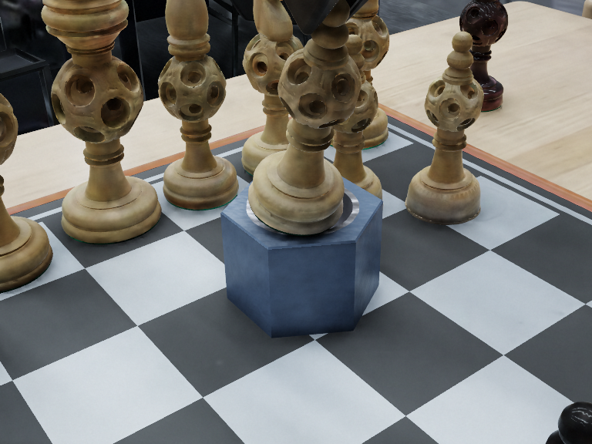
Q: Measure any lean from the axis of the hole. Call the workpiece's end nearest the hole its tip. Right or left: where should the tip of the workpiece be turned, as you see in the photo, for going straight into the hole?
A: right
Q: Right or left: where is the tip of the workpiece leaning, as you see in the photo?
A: left
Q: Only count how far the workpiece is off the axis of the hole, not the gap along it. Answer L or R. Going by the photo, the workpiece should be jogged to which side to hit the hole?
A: R
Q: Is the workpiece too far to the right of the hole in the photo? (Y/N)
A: N
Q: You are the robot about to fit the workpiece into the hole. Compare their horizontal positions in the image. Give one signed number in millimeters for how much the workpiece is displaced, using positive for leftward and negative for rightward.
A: +2 mm
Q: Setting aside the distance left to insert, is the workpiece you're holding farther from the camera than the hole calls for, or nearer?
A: Nearer
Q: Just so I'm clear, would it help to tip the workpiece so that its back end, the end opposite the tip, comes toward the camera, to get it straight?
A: No
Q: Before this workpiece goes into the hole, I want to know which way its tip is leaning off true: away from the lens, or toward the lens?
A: Away from the lens
